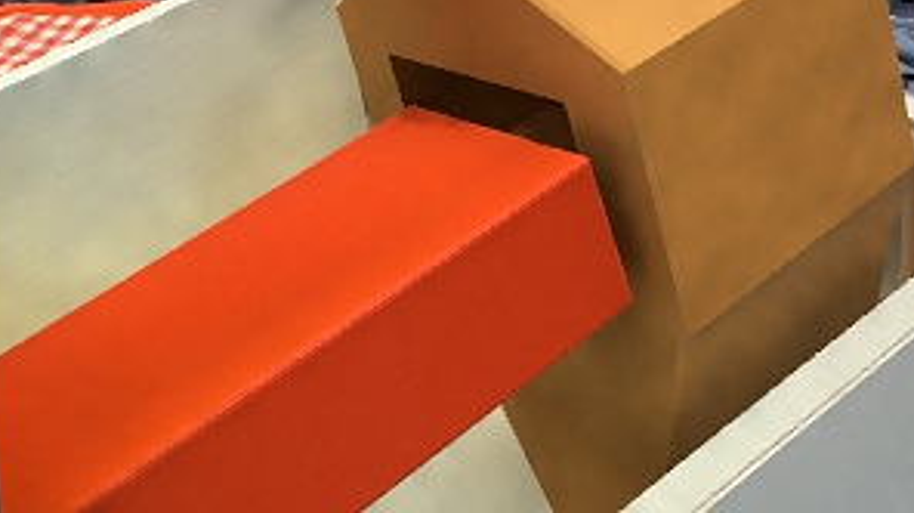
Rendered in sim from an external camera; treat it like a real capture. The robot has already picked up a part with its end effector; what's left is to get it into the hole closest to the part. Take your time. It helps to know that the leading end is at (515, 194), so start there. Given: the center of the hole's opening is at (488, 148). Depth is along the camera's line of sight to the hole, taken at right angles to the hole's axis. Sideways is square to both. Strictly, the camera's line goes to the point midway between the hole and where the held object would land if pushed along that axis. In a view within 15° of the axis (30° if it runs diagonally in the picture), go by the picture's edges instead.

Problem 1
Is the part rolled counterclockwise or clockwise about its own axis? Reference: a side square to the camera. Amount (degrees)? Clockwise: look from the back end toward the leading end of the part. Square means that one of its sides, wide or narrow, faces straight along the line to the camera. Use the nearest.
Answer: 33 deg clockwise

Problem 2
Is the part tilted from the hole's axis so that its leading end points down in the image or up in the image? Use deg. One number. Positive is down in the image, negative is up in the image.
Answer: -1

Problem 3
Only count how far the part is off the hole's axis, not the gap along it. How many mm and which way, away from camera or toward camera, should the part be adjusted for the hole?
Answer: 5.8 mm away from the camera.

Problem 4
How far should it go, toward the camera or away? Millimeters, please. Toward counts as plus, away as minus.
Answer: -5.8 mm

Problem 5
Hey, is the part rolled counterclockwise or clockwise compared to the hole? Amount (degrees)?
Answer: 2 deg counterclockwise

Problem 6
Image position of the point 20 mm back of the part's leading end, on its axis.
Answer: (359, 300)

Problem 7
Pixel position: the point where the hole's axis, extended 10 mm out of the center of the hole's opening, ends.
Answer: (416, 192)

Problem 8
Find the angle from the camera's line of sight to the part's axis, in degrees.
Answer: 62

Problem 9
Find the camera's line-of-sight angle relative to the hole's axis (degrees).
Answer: 60

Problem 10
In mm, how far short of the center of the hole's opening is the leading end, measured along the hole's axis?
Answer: 3.6 mm

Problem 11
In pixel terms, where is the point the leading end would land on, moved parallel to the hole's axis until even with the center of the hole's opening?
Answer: (541, 177)

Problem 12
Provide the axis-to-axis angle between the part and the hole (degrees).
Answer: 2
